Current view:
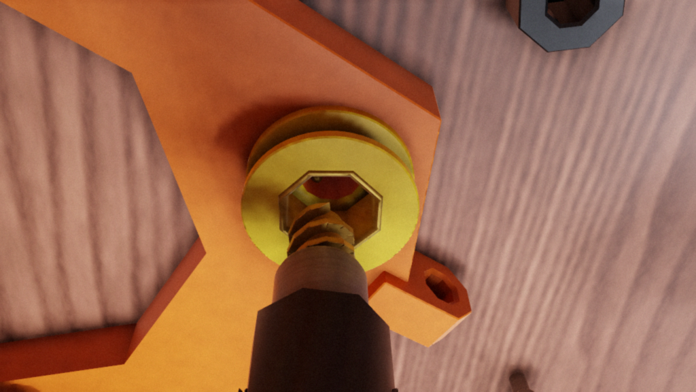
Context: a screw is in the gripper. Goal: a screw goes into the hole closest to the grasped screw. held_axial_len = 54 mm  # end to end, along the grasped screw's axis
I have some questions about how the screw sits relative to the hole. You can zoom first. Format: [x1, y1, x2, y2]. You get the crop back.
[230, 92, 530, 392]
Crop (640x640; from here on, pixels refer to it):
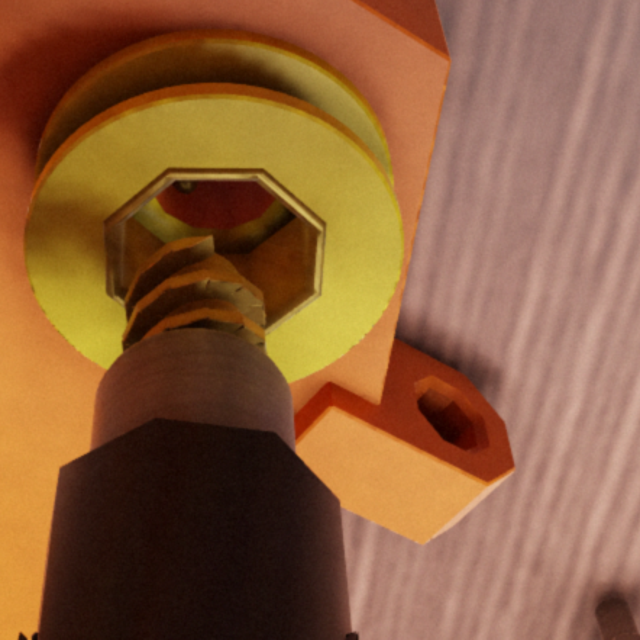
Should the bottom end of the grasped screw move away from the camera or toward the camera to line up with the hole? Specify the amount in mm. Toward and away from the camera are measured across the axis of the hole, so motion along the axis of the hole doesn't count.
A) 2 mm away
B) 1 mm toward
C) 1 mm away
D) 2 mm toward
D
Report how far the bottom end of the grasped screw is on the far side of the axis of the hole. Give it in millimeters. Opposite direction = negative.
2
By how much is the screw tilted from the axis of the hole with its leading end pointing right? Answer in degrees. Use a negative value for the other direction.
0
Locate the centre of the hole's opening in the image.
(213, 261)
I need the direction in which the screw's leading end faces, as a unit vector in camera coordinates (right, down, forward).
[-0.02, -0.60, 0.80]
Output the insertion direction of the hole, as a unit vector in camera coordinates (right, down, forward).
[-0.03, -0.59, 0.80]
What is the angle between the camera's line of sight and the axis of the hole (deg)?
38 degrees
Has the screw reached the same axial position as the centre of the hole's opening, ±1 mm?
Yes
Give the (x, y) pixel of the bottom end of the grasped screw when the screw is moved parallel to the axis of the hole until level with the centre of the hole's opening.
(196, 278)
